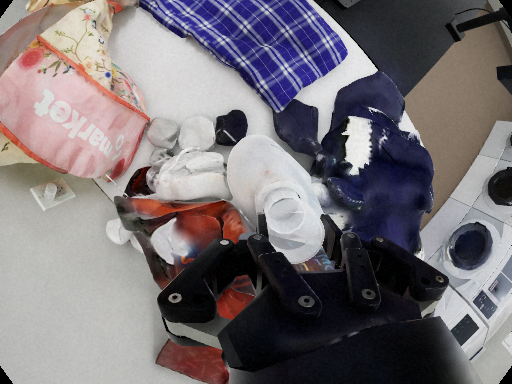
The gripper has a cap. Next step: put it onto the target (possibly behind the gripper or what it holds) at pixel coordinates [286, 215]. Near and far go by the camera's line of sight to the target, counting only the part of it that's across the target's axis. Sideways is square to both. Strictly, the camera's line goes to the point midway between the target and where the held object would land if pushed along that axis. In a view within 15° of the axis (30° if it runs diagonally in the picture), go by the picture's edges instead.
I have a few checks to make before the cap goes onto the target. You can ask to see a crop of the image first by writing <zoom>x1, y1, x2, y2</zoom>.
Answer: <zoom>230, 170, 330, 270</zoom>
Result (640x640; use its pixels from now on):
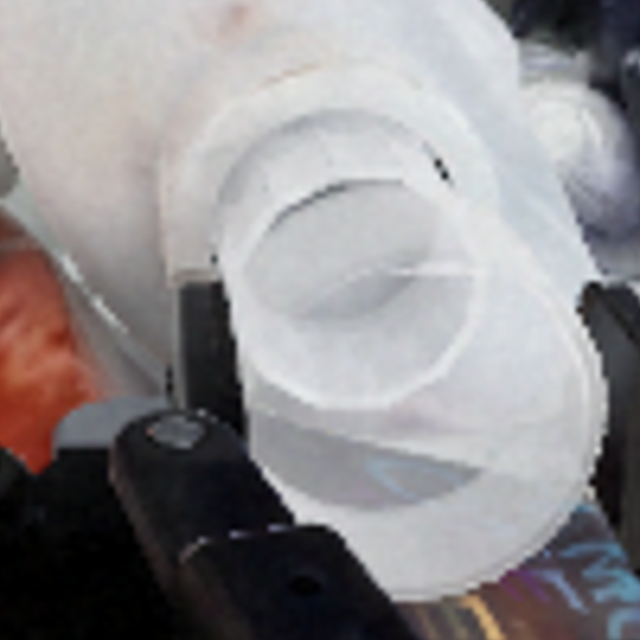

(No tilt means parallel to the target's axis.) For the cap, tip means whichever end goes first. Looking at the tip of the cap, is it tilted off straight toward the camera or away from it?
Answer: Away

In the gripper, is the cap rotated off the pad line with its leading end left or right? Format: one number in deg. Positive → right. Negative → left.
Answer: 0

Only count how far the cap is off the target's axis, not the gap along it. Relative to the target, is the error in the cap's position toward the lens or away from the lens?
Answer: Toward the lens
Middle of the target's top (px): (360, 292)
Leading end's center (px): (387, 357)
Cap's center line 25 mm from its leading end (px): (423, 434)
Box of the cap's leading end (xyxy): [211, 184, 557, 515]
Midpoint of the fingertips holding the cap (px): (394, 342)
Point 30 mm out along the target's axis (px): (395, 378)
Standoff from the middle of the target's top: 30 mm
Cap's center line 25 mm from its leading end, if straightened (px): (425, 450)
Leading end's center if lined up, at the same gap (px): (396, 379)
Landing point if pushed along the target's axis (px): (352, 271)
